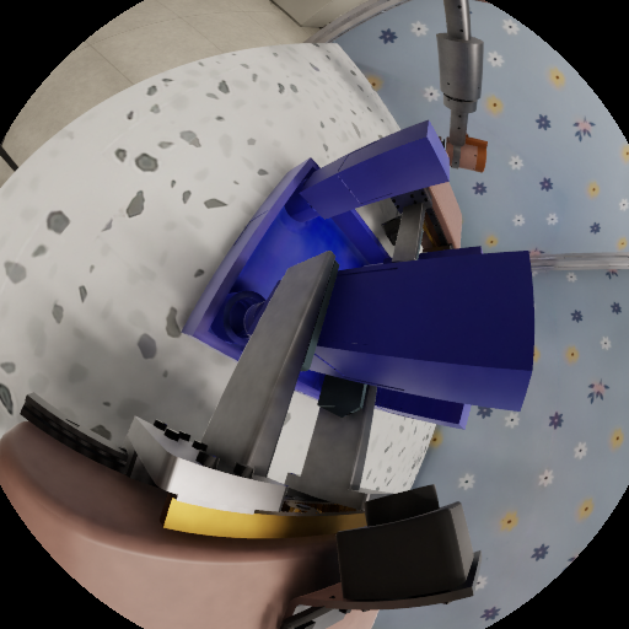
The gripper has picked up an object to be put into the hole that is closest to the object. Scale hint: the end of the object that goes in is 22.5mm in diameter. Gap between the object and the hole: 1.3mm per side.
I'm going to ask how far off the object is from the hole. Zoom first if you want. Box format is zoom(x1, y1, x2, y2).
zoom(150, 190, 360, 400)
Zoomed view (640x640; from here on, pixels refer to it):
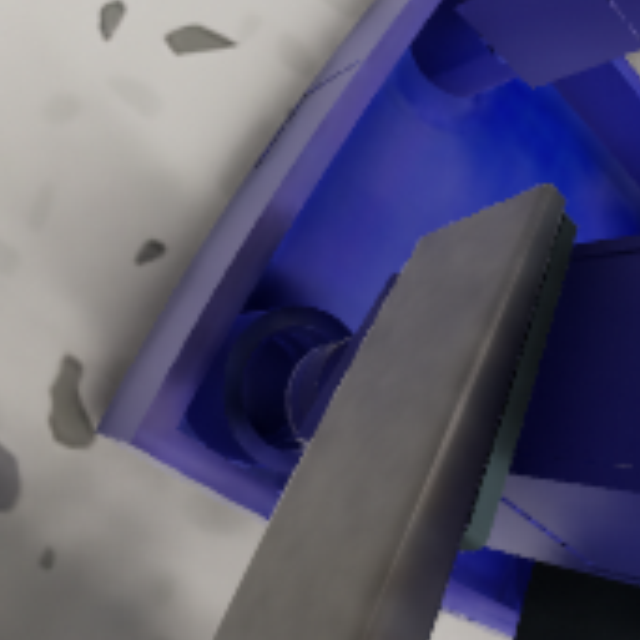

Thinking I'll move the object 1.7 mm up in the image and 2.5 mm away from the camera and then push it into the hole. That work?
Not yet. That move goes the wrong way. Move the object 1.7 mm up in the image and 2.5 mm toward the camera. Then push it straight in.

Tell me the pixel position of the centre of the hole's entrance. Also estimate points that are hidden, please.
(300, 389)

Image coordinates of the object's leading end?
(332, 400)

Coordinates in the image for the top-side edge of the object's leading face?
(335, 344)

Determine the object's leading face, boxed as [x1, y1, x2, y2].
[283, 344, 378, 455]

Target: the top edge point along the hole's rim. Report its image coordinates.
(303, 324)

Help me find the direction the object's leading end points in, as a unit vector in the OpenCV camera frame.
[-0.67, -0.01, 0.74]

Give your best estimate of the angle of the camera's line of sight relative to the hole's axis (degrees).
27°

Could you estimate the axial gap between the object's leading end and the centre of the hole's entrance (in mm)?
8.2 mm

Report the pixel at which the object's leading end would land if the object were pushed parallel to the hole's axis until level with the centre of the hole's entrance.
(311, 399)

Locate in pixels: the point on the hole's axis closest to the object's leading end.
(321, 390)
